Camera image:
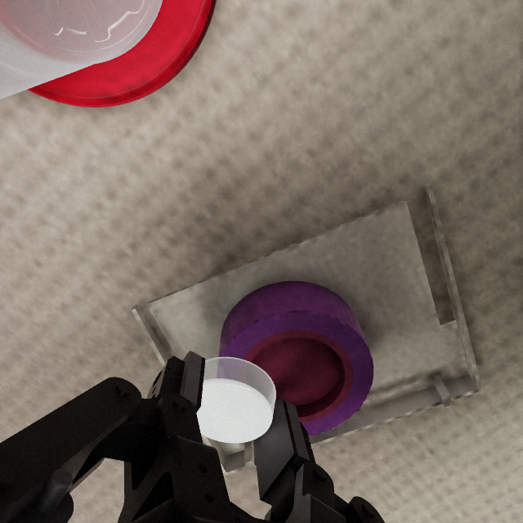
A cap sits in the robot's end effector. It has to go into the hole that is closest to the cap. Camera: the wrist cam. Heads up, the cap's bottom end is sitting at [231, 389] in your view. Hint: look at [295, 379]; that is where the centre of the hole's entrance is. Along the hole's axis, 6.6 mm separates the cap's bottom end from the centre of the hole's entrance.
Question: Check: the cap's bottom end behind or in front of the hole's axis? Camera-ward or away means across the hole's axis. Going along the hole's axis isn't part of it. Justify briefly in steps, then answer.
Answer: Leading end at [231, 389], hole at [295, 379]
Gap along the axis ≈ 6.6 mm
Pushed straight in, it lands at [232, 379]
Its miss has a component of 2.6 px toward the viewer
Scale that way ≈ 1.87 px/mm
Offset = 2.6 / 1.87 = 1.4 mm
Answer: in front
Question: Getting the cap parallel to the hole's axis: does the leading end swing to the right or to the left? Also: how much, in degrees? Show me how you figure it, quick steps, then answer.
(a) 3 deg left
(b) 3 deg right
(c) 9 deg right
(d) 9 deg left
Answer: Leading end at [231, 389]
10 mm back along its center line: [227, 408]
If it were straight, that would be at [230, 406]
The difference has a component of 3.7 px to the left
At about 2.5 px/mm, that's 3.7 / 2.5 = 1.5 mm
Its back end leans asin(1.5 / 10) = 9° that way, so its leading end points to the right
Answer: d
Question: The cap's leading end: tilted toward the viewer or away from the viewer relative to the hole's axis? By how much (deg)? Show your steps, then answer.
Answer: Leading end at [231, 389]
10 mm back along its center line: [227, 408]
If it were straight, that would be at [230, 406]
The difference has a component of 2.6 px away from the viewer
At about 1.96 px/mm, that's 2.6 / 1.96 = 1.3 mm
Its back end leans asin(1.3 / 10) = 7° that way, so its leading end points toward the viewer
Answer: 7 deg toward
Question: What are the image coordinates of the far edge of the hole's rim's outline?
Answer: [296, 417]
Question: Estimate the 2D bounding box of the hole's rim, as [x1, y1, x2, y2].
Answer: [245, 337, 345, 417]
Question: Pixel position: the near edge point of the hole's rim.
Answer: [295, 337]
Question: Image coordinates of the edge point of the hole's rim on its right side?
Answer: [345, 376]
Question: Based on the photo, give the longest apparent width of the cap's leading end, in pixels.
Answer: 89
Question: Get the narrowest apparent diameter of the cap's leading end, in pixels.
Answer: 61
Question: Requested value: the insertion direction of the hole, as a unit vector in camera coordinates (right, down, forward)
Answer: [-0.03, -0.41, 0.91]
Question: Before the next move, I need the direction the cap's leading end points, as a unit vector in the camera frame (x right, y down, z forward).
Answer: [0.12, -0.53, 0.84]
